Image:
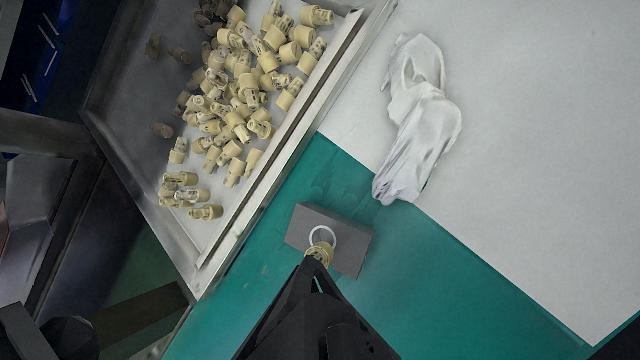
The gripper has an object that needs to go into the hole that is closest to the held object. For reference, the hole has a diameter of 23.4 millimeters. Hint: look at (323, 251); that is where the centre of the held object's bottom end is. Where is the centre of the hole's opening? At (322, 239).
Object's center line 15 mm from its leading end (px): (318, 257)
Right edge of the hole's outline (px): (333, 240)
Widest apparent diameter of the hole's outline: 24 px
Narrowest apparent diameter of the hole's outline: 21 px
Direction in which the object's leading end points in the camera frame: [0.31, 0.00, 0.95]
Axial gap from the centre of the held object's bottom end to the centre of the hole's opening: 11.2 mm
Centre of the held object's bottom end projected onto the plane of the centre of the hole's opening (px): (327, 248)
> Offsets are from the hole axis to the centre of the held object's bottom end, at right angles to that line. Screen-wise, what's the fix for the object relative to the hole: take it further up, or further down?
Take it further up on the screen.
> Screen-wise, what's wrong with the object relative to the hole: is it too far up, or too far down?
It's too far down on the screen.
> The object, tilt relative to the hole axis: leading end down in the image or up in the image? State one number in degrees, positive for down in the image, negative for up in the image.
-3
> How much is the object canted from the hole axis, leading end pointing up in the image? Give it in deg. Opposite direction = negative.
3
